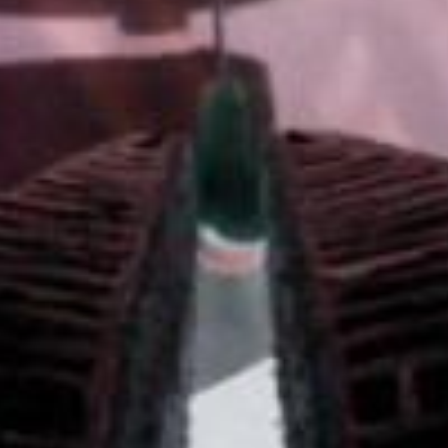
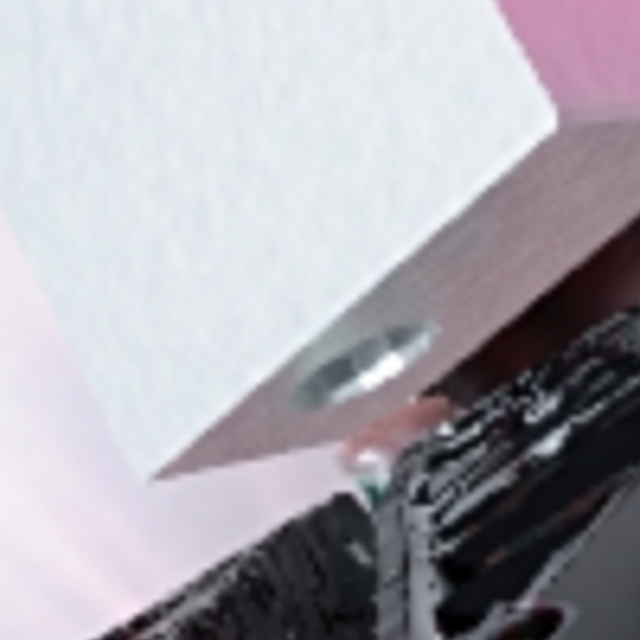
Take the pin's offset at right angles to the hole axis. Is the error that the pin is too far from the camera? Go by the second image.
Yes
